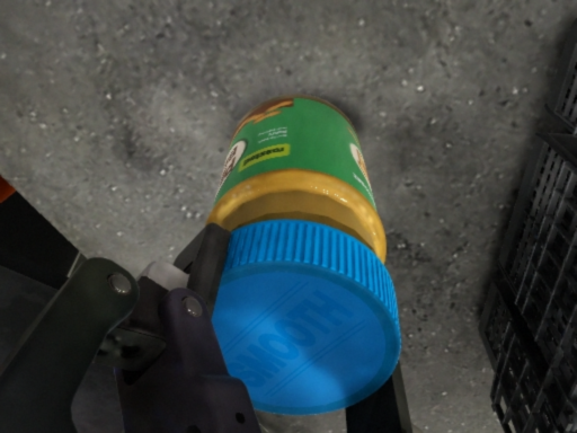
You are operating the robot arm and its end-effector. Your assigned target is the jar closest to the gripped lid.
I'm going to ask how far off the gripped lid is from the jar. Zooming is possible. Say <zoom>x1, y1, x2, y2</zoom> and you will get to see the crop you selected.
<zoom>150, 103, 480, 433</zoom>
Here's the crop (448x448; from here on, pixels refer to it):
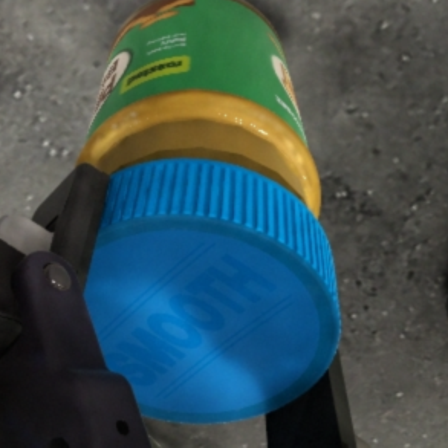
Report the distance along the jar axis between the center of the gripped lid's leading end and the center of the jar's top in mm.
7 mm
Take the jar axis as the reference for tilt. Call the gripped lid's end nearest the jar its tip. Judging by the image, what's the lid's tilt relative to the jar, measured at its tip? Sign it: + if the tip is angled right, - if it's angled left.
4°
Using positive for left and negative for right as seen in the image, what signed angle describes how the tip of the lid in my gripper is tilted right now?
-4°
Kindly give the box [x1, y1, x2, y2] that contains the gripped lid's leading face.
[56, 157, 331, 361]
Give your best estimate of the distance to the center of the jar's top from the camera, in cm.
19.2 cm
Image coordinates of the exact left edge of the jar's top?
(69, 252)
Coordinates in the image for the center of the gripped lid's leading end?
(192, 271)
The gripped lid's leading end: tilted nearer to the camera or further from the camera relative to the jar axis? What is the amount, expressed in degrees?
nearer, 4°
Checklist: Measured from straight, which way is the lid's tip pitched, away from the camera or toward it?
The tip is pitched 4° toward the camera.
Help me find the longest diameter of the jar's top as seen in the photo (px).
247 px
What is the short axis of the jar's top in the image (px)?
194 px
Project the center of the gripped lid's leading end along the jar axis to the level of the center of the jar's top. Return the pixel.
(193, 253)
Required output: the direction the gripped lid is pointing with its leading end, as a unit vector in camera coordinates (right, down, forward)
[0.08, -0.56, 0.82]
